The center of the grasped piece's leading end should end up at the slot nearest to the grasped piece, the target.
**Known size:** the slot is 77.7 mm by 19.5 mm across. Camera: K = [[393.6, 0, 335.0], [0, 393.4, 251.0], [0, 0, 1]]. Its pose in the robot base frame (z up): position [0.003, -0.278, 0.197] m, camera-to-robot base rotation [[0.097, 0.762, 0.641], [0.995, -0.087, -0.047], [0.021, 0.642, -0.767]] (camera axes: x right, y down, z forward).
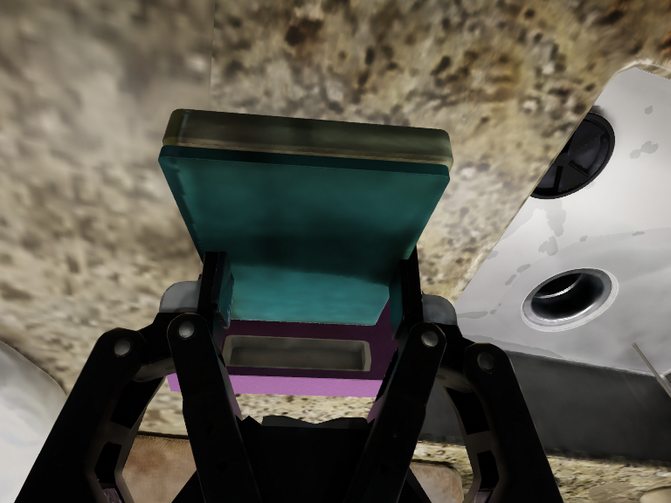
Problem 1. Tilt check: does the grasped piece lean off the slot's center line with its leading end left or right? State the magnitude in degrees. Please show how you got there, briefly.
Leading end at x=303, y=307
50 mm back along its center line: x=306, y=261
If it were straight, that would be at x=310, y=229
The difference has a component of 2.0 px left
At about 2.41 px/mm, that's 2.0 / 2.41 = 0.8 mm
Its rear end leans asin(0.8 / 50) = 1° that way, so its leading end points right
Answer: 1° right
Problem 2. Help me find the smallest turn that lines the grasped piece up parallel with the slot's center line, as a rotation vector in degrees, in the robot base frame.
[-4, -20, -1]
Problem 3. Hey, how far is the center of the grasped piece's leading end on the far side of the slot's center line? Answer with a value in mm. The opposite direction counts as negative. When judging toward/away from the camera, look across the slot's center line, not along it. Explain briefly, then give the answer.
Leading end at x=303, y=307, slot at x=298, y=352
Gap along the axis ≈ 38.2 mm
Pushed straight in, it lands at x=299, y=352
Its miss has a component of 0.4 px farther from the camera
Scale that way ≈ 1.47 px/mm
Offset = 0.4 / 1.47 = 0.3 mm
Answer: 0.3
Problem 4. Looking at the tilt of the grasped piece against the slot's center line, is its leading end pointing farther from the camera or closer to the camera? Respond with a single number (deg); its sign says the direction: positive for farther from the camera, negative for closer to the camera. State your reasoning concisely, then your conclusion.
If it were straight, the grasped piece would be seen about 42° from end-on
It's seen about 22° from end-on
Its rear end leans 42 - 22 = 20° closer to the camera, so its leading end points farther from the camera
Answer: 20
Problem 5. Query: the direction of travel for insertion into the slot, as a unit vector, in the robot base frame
[0.98, -0.21, 0.00]
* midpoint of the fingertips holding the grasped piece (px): x=313, y=224
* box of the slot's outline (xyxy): [225, 336, 366, 370]
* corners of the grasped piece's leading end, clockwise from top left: x=232, y=289, x=375, y=296, x=376, y=326, x=227, y=320
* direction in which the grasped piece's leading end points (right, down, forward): [-0.09, 0.49, 0.87]
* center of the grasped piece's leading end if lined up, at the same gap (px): x=302, y=307
